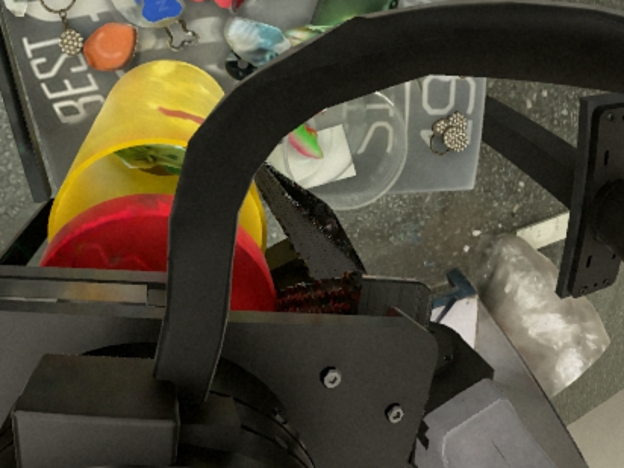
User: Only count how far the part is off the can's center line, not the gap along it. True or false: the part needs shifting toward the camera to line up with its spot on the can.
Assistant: True
